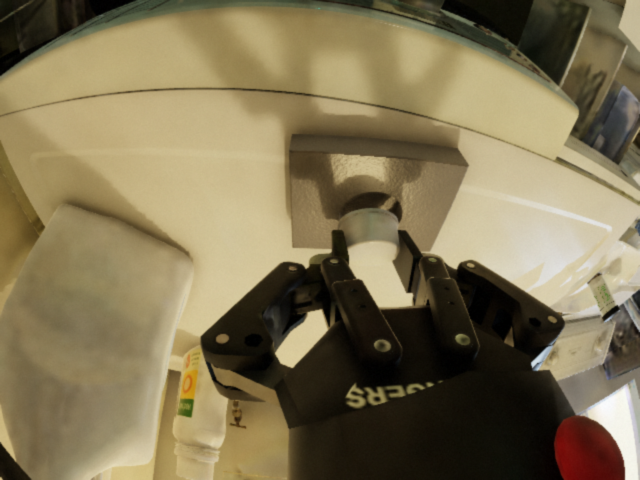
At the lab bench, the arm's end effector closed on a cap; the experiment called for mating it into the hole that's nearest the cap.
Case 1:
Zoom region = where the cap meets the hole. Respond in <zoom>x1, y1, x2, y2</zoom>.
<zoom>310, 150, 440, 280</zoom>
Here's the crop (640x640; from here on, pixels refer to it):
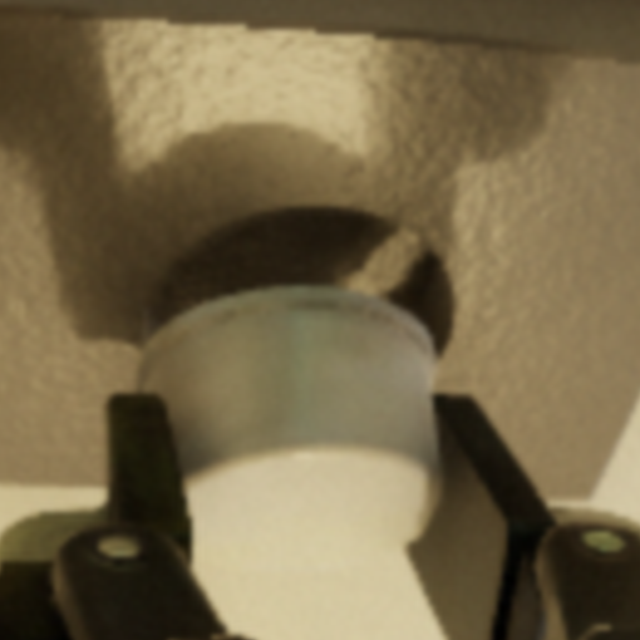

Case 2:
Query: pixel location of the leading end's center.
[285, 370]

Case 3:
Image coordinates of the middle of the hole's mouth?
[300, 327]

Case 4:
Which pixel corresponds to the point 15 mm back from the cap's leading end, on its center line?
[295, 477]

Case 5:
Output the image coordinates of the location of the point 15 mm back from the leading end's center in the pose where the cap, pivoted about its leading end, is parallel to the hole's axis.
[298, 461]

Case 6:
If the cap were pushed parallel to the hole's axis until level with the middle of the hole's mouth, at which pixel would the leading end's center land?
[279, 332]

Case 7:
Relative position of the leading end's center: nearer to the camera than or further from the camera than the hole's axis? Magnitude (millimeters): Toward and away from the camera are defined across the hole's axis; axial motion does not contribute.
0.3 mm further

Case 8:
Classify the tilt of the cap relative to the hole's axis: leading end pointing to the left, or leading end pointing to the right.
Right

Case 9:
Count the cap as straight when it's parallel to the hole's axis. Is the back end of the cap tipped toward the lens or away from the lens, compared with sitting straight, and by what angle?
Away from the lens, 12.7°

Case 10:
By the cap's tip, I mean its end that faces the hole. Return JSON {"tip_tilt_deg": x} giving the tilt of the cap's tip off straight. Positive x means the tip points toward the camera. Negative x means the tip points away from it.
{"tip_tilt_deg": 12.7}
